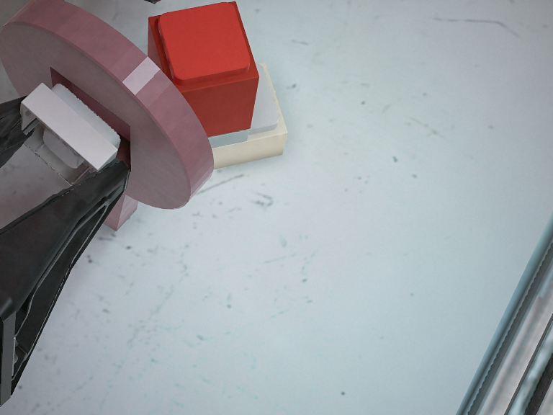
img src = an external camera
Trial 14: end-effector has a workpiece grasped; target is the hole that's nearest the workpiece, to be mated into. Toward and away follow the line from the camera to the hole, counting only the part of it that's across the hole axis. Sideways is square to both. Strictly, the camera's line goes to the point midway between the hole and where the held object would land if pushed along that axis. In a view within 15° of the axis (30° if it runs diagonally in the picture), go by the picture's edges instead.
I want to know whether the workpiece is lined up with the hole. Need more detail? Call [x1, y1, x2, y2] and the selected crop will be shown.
[0, 30, 190, 220]
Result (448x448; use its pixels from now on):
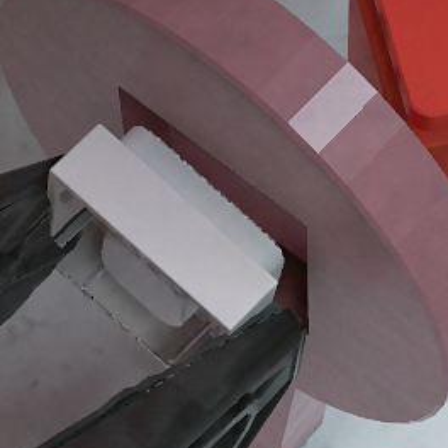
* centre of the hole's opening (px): (215, 213)
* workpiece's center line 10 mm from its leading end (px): (153, 270)
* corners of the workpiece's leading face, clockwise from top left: (136, 116), (288, 251), (267, 320), (123, 192)
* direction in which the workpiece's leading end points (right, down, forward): [0.62, -0.69, 0.37]
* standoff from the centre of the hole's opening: 2.5 mm
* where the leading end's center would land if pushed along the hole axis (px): (215, 208)
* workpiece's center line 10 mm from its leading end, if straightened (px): (154, 271)
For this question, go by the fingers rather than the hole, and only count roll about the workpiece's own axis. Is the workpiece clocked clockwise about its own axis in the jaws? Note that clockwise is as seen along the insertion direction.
yes
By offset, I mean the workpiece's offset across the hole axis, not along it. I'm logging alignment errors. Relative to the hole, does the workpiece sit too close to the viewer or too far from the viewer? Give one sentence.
It sits too close to the viewer.
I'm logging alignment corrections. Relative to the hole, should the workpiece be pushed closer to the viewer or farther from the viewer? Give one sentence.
It should be pushed farther from the viewer.
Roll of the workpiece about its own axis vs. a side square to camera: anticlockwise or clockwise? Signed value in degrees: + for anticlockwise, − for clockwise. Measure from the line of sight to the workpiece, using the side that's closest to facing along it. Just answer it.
11
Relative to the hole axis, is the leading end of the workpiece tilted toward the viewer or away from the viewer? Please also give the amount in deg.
toward, 1°
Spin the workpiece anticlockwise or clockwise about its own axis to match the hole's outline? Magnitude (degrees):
anticlockwise, 10°
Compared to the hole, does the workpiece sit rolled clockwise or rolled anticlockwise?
clockwise
